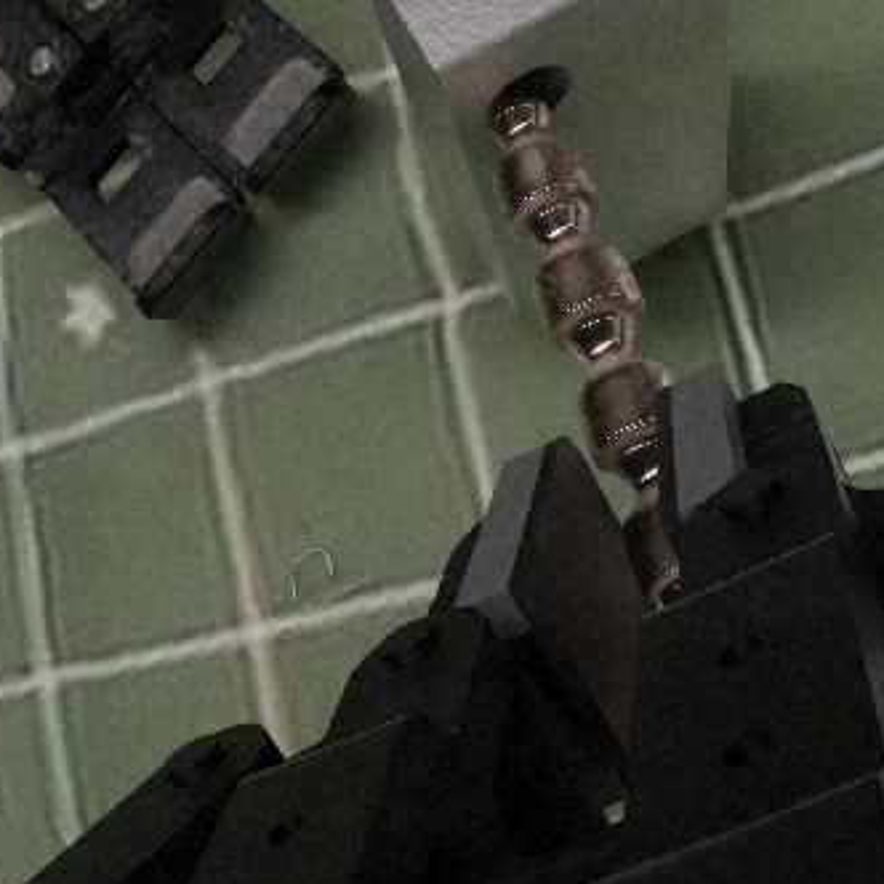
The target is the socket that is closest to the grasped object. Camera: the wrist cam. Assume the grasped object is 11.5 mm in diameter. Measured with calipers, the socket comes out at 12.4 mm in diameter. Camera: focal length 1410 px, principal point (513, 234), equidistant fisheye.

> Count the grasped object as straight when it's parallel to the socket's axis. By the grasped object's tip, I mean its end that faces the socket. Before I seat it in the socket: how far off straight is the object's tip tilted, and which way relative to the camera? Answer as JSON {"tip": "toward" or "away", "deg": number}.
{"tip": "away", "deg": 10}
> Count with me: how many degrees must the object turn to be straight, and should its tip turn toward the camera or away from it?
10 degrees, toward the camera.
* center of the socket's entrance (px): (529, 99)
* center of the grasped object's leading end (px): (517, 117)
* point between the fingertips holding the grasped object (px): (657, 518)
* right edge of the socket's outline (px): (570, 72)
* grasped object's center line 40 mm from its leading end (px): (622, 390)
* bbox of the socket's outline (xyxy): [484, 65, 572, 131]
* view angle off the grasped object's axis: 53°
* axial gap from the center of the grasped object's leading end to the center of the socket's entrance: 1.3 mm
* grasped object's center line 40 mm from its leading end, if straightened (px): (683, 382)
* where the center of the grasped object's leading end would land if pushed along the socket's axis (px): (512, 109)
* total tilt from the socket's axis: 13°
